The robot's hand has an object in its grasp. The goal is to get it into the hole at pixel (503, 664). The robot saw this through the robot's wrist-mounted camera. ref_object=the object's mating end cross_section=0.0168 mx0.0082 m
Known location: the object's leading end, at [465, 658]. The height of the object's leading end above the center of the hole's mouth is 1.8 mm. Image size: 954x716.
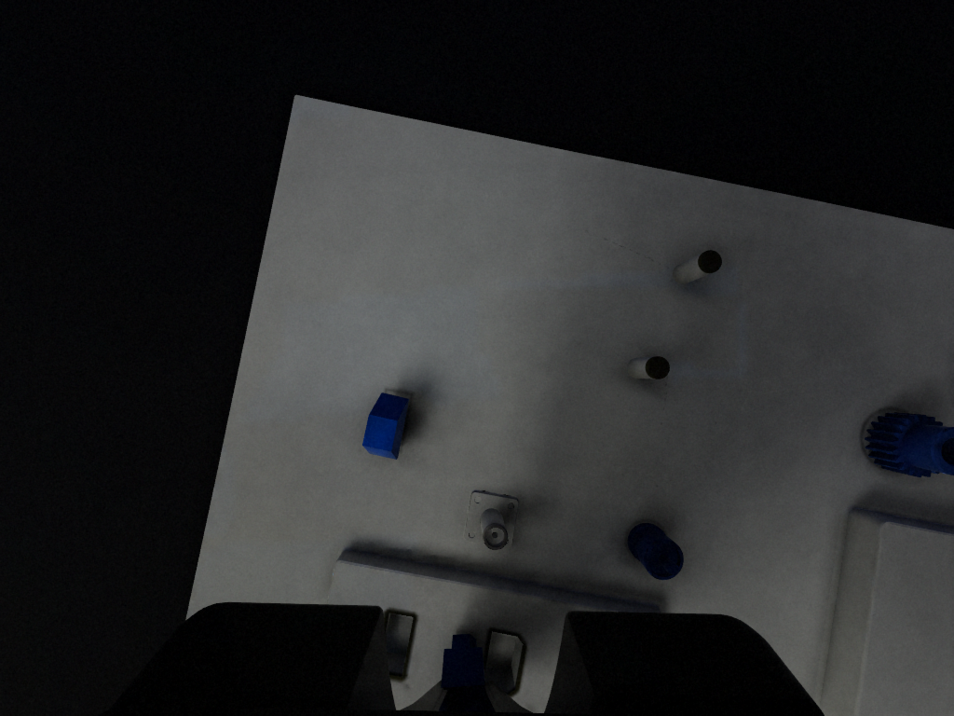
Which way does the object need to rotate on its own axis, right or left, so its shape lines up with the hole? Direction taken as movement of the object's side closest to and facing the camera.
right

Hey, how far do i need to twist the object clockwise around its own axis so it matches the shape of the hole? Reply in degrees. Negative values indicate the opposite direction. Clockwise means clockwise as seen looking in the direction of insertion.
14

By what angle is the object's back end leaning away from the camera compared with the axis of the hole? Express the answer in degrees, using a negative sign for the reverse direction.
1

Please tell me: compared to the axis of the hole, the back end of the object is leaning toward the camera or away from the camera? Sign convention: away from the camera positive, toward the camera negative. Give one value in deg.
1

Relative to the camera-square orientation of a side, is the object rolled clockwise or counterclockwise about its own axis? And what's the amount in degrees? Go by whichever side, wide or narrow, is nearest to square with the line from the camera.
4° counterclockwise

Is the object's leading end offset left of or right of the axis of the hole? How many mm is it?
12.6 mm left

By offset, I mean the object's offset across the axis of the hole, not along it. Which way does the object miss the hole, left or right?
left

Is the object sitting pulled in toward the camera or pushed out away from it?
Pulled in toward the camera, 3.9 mm.

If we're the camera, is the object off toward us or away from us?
toward us
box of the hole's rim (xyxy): [482, 633, 522, 694]
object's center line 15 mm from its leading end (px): [465, 693]
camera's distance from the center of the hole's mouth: 17.7 cm
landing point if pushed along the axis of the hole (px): [465, 655]
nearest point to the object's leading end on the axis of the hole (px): [503, 667]
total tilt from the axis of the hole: 1°
